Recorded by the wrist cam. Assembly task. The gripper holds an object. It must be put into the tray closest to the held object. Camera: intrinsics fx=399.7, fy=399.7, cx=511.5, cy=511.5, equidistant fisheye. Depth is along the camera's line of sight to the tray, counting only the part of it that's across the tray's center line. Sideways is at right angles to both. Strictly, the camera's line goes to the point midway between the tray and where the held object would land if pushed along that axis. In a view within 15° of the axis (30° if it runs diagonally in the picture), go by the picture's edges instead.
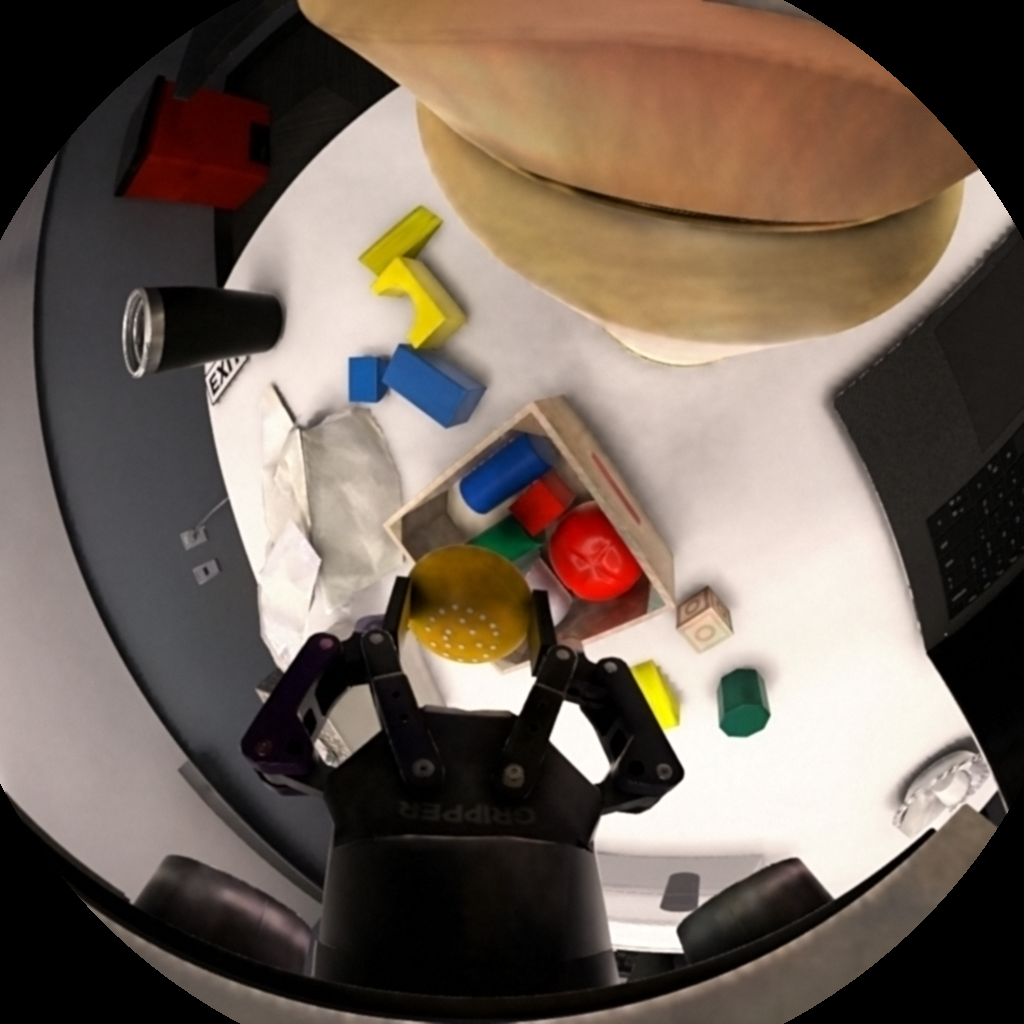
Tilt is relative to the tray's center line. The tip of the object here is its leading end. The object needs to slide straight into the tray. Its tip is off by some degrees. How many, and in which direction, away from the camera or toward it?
9 degrees, away from the camera.
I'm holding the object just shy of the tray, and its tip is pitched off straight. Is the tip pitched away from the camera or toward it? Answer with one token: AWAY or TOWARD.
AWAY
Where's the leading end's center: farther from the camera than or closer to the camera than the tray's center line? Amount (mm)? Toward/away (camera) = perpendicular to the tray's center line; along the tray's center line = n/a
farther, 11.1 mm
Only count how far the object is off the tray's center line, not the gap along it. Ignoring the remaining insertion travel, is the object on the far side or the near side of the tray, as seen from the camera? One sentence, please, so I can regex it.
It is on the far side.
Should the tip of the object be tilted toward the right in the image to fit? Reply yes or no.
yes
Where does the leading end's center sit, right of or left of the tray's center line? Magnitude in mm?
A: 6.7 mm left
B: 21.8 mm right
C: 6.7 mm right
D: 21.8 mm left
A
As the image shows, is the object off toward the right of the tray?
No
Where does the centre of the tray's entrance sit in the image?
[515, 564]
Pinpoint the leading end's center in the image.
[468, 601]
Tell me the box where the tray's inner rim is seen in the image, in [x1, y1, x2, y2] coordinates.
[389, 409, 665, 671]
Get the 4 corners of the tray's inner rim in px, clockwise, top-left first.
[389, 526], [533, 409], [665, 604], [501, 671]
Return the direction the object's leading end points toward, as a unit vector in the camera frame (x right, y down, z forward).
[0.10, -0.34, 0.94]
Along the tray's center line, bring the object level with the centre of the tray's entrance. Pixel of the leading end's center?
[495, 569]
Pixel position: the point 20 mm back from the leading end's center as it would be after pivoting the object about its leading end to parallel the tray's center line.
[450, 623]
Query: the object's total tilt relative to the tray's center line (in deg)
15°
